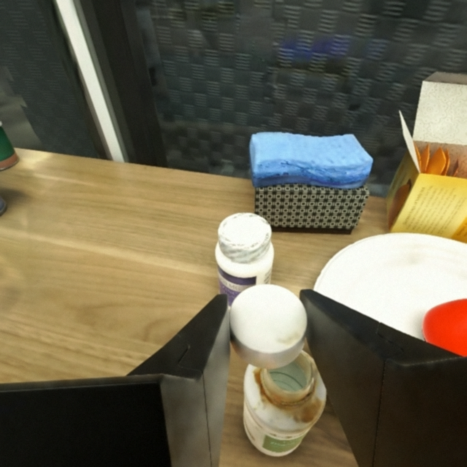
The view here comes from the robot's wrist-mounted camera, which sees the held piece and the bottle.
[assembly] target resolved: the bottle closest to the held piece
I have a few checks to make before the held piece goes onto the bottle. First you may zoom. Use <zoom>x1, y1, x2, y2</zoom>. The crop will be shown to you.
<zoom>180, 270, 340, 430</zoom>
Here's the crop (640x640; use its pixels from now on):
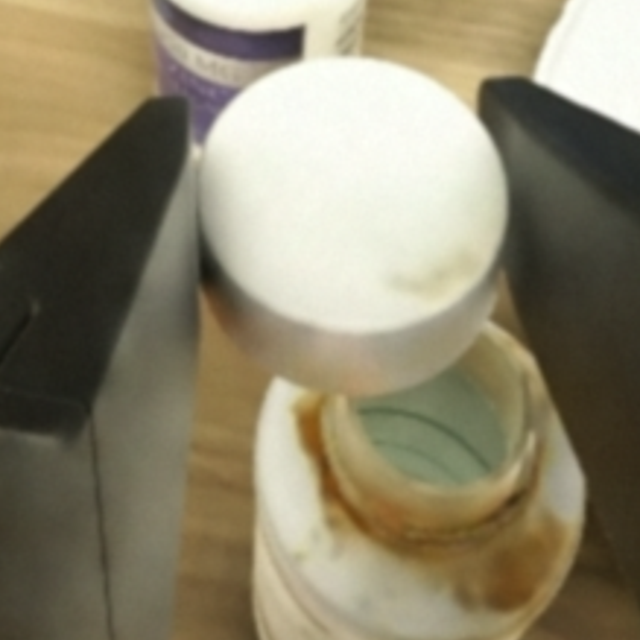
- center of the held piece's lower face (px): [345, 245]
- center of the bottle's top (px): [438, 394]
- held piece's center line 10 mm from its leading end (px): [349, 184]
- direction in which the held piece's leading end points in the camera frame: [0.05, 0.75, 0.67]
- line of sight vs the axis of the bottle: 22°
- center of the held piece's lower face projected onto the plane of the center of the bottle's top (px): [324, 410]
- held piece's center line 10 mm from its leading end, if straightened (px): [353, 190]

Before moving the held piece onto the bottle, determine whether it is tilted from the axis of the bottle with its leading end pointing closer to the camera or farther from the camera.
closer

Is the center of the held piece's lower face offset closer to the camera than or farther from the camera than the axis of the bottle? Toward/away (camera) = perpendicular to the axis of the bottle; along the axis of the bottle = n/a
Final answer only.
closer

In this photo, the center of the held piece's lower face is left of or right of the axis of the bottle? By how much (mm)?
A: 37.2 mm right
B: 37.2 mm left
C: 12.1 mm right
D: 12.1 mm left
D
